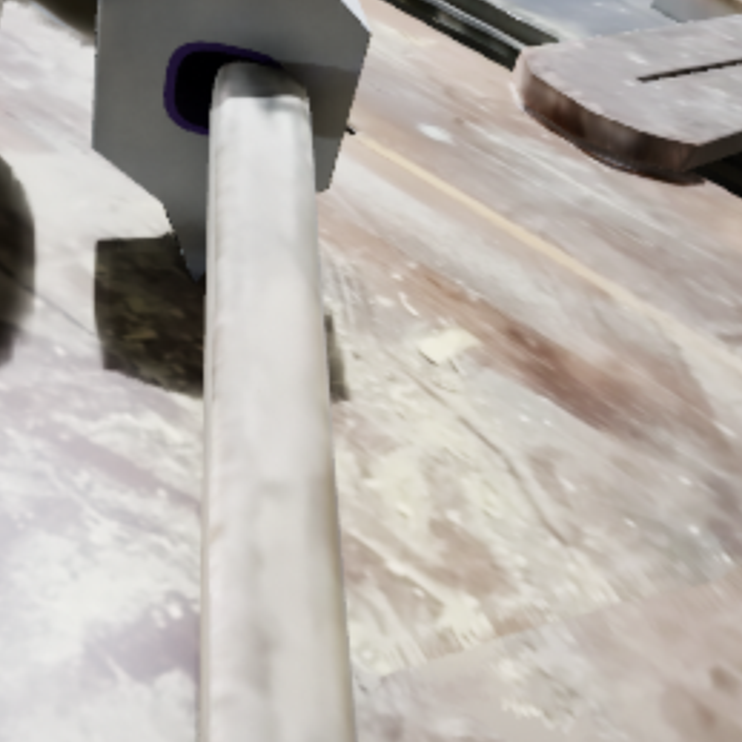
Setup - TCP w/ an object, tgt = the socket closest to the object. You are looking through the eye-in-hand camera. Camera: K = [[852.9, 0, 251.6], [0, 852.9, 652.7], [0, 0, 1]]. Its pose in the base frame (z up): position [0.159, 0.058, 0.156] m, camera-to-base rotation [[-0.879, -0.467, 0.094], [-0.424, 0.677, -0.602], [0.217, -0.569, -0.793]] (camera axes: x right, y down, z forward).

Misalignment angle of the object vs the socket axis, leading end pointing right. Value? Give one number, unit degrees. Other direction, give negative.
5
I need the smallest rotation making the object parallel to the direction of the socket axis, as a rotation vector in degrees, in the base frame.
[7, 4, 2]
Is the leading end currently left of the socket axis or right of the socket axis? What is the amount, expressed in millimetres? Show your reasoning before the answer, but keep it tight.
Leading end at (259, 95), socket at (226, 94)
Gap along the axis ≈ 2.3 mm
Pushed straight in, it lands at (258, 91)
Its miss has a component of 31.8 px right
Scale that way ≈ 3.7 px/mm
Offset = 31.8 / 3.7 = 8.6 mm
=> Right, 8.6 mm
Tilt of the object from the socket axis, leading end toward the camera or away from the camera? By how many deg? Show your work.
Leading end at (259, 95)
50 mm back along its center line: (263, 218)
If it were straight, that would be at (278, 190)
The difference has a component of 25.3 px away from the camera
At about 4.09 px/mm, that's 25.3 / 4.09 = 6.2 mm
Its tail end leans asin(6.2 / 50) = 7° that way, so its leading end points toward the camera
=> Toward, 7°
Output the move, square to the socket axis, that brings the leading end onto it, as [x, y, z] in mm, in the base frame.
[7.2, 4.4, -2.2]
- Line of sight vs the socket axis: 22°
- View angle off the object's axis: 30°
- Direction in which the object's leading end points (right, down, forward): [-0.02, -0.89, 0.45]
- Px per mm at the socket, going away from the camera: 4.0
